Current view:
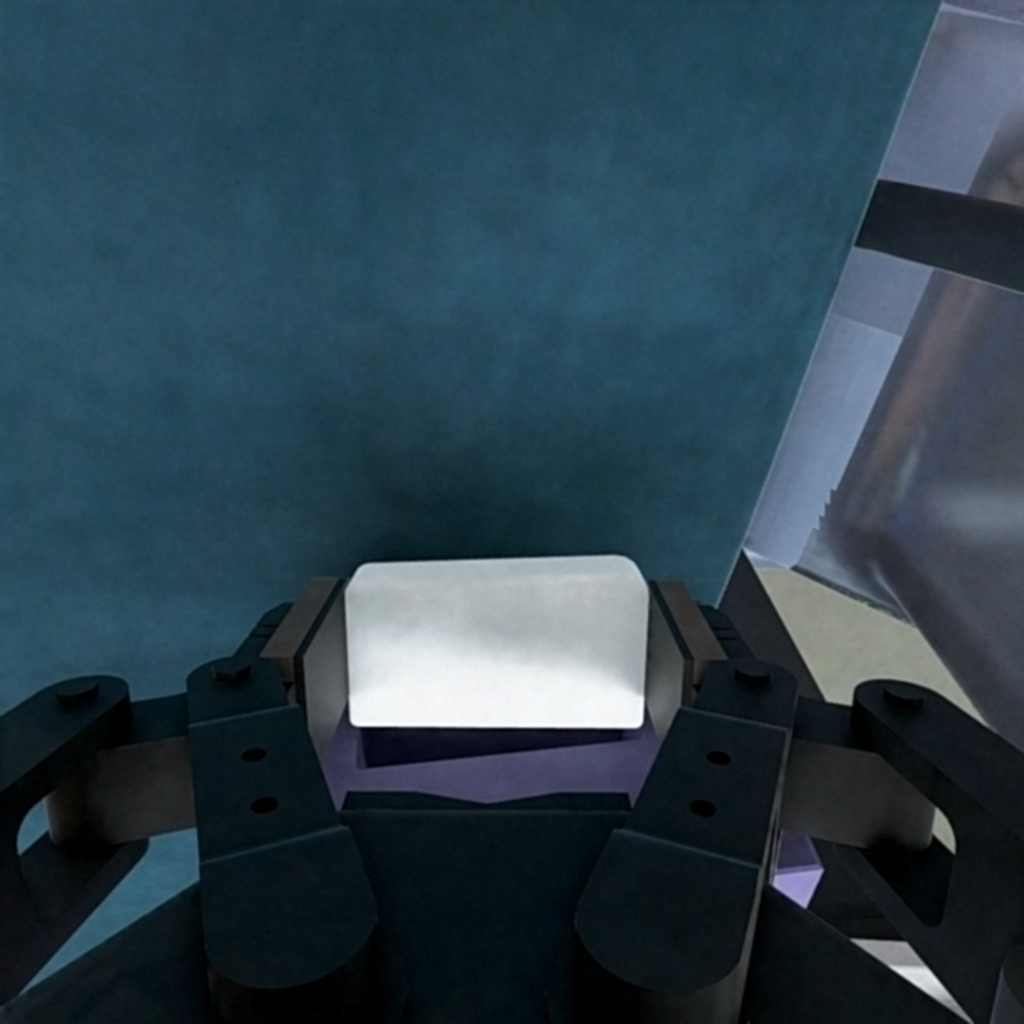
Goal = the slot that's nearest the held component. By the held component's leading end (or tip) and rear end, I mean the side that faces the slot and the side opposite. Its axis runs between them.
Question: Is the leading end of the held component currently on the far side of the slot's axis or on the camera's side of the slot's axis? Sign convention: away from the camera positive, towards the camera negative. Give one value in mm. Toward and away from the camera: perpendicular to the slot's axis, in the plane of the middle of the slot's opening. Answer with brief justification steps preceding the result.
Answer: Leading end at (497, 713), slot at (498, 727)
Gap along the axis ≈ 5.3 mm
Pushed straight in, it lands at (497, 730)
Its miss has a component of 2.3 px towards the camera
Scale that way ≈ 4.08 px/mm
Offset = 2.3 / 4.08 = 0.6 mm
=> -0.6
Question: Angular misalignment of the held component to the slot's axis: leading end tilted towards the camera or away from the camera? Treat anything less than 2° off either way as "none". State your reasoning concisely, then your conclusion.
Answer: If it were straight, the held component would be seen about 38° from end-on
It's seen about 62° from end-on
Its rear end leans 62 - 38 = 24° away from the camera, so its leading end points towards the camera
=> Towards
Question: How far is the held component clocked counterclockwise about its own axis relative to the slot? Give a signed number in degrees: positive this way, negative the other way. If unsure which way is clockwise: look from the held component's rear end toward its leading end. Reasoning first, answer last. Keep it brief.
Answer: Across its leading end, its midline runs from (355, 712) to (638, 714)
Matched to the slot, that would run from (353, 721) to (634, 705)
So it's rolled about 7° clockwise
=> -7
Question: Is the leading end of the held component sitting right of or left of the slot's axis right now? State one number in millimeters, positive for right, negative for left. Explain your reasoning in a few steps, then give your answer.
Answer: Leading end at (497, 713), slot at (498, 727)
Gap along the axis ≈ 5.3 mm
Pushed straight in, it lands at (497, 730)
Its miss has a component of 1.3 px left
Scale that way ≈ 4.94 px/mm
Offset = 1.3 / 4.94 = 0.3 mm
=> -0.3
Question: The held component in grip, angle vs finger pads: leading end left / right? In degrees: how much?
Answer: 0°
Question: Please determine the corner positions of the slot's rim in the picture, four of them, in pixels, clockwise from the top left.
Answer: (357, 716), (628, 689), (643, 739), (355, 770)
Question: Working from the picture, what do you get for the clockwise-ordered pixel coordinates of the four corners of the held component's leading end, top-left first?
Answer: (360, 698), (634, 699), (643, 729), (349, 727)
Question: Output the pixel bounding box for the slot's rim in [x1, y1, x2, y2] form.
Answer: [355, 689, 643, 770]
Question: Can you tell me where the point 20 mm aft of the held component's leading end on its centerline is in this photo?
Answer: (497, 618)
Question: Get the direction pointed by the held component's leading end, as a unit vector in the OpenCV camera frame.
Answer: [-0.01, 0.97, 0.25]
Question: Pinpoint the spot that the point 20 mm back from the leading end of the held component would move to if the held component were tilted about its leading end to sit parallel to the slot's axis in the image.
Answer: (496, 643)
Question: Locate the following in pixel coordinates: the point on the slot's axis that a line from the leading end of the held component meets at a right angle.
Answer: (498, 711)
